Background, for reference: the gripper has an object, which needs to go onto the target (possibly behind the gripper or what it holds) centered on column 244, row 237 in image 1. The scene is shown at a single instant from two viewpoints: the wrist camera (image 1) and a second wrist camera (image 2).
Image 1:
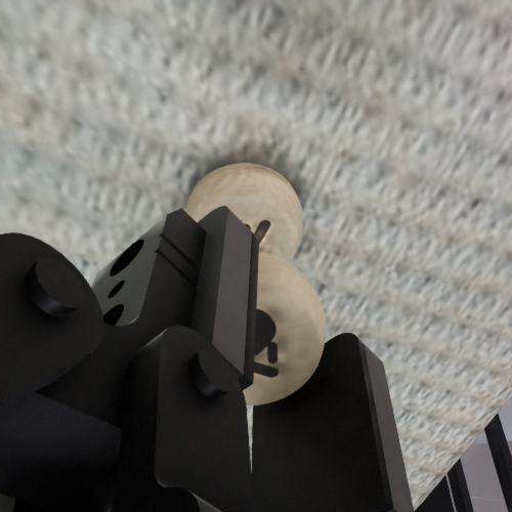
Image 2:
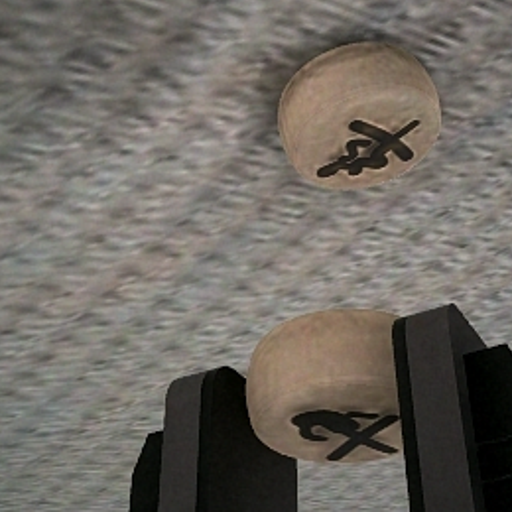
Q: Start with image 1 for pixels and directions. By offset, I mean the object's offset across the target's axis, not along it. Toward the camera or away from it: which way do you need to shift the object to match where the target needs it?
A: Away
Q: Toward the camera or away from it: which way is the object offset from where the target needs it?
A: Toward
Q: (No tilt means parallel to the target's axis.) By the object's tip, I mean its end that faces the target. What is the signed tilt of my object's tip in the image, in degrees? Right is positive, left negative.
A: 2°
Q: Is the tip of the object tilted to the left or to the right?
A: The tip is tilted to the right.
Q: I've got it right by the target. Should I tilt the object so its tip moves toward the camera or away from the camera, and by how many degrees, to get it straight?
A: Tip toward the camera, 11°
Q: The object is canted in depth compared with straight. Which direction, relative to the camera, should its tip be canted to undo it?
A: Toward the camera
